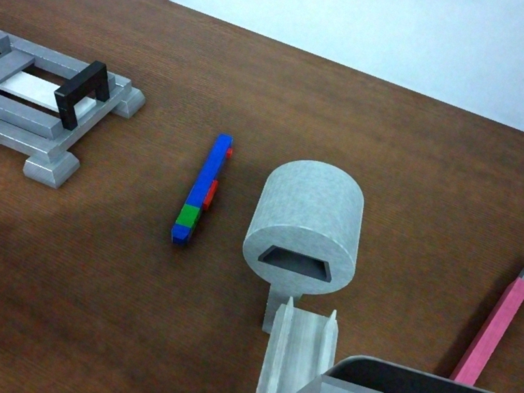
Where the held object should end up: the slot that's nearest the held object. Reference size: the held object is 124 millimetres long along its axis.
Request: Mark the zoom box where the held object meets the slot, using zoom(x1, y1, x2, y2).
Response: zoom(180, 153, 420, 393)
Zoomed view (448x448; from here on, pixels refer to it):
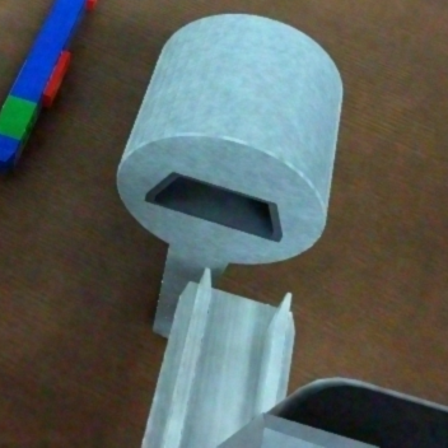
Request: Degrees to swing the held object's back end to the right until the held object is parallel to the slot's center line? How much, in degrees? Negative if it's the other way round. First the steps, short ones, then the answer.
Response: Leading end at (243, 290)
30 mm back along its center line: (220, 408)
If it were straight, that would be at (219, 407)
The difference has a component of 1.5 px to the right
At about 4.49 px/mm, that's 1.5 / 4.49 = 0.3 mm
Its back end leans asin(0.3 / 30) = 1° that way, so its leading end points to the left
Answer: -1
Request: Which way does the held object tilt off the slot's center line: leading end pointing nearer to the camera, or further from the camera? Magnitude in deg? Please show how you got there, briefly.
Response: If it were straight, the held object would be seen about 61° from end-on
It's seen about 62° from end-on
Its back end leans 62 - 61 = 1° further from the camera, so its leading end points nearer to the camera
Answer: nearer, 1 deg
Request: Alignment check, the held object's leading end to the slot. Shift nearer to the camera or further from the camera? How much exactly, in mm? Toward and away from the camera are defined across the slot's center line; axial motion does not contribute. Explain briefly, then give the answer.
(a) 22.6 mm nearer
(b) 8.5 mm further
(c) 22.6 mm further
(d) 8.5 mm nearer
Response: Leading end at (243, 290), slot at (217, 205)
Gap along the axis ≈ 17.4 mm
Pushed straight in, it lands at (255, 233)
Its miss has a component of 18.1 px further from the camera
Scale that way ≈ 2.13 px/mm
Offset = 18.1 / 2.13 = 8.5 mm
Answer: d
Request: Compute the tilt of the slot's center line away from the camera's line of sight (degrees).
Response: 56 deg
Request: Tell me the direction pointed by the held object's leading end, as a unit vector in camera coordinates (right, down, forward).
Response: [0.25, -0.71, 0.66]
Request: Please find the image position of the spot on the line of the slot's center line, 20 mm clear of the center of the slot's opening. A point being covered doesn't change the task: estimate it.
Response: (201, 271)
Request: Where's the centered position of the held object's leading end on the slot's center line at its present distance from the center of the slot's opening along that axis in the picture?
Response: (203, 262)
